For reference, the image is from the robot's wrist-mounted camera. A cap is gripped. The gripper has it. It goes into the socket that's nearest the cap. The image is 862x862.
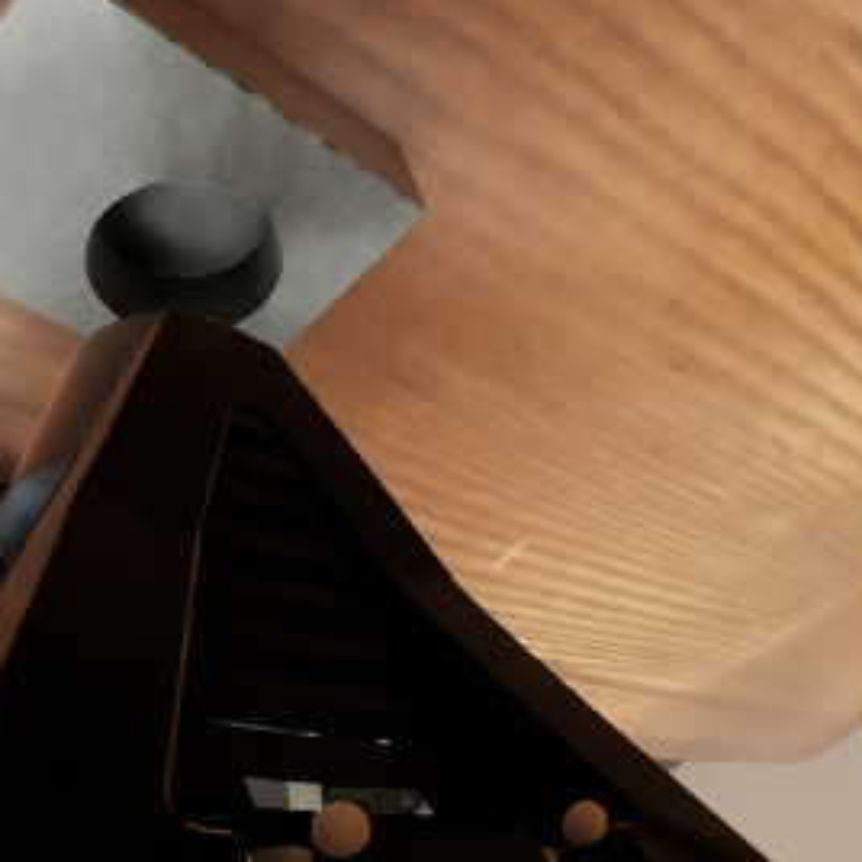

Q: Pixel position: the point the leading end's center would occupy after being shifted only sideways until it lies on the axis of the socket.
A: (188, 453)
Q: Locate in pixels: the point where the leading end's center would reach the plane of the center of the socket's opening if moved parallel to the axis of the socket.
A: (180, 229)
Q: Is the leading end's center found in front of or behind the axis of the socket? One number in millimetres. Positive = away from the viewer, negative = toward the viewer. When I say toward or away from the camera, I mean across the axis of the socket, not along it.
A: -6.9
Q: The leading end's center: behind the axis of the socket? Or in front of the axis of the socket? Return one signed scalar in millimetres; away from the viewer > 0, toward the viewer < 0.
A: -6.9
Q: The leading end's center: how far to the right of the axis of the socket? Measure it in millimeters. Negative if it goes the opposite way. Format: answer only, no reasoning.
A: -0.5
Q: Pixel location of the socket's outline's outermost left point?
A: (85, 264)
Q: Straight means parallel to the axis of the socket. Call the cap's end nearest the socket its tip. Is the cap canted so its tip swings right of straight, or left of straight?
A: Right
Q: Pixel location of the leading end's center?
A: (184, 418)
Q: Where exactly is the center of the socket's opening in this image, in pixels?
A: (184, 263)
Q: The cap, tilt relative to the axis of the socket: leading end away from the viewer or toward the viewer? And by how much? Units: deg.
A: 8° away
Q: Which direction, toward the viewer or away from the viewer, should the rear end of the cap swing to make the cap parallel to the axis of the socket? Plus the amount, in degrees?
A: 8° away
